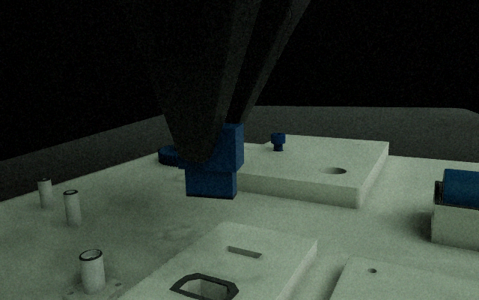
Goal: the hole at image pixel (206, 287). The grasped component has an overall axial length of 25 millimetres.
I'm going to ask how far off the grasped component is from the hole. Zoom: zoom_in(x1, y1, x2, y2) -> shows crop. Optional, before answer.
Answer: zoom_in(110, 90, 320, 300)
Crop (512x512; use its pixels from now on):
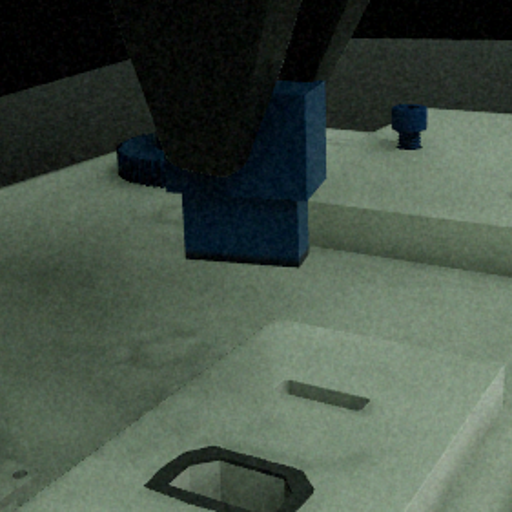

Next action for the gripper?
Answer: Move the grasped component 3.8 mm left and 9.8 mm toward the camera. Then guide it straight in.
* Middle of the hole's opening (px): [233, 482]
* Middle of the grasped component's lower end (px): [250, 252]
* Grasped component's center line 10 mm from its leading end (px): [248, 188]
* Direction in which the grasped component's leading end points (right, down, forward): [0.02, 0.97, 0.24]
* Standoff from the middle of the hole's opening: 31.7 mm
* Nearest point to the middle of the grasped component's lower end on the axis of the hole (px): [225, 277]
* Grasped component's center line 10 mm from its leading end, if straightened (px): [248, 188]
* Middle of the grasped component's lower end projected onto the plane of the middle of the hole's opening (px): [257, 444]
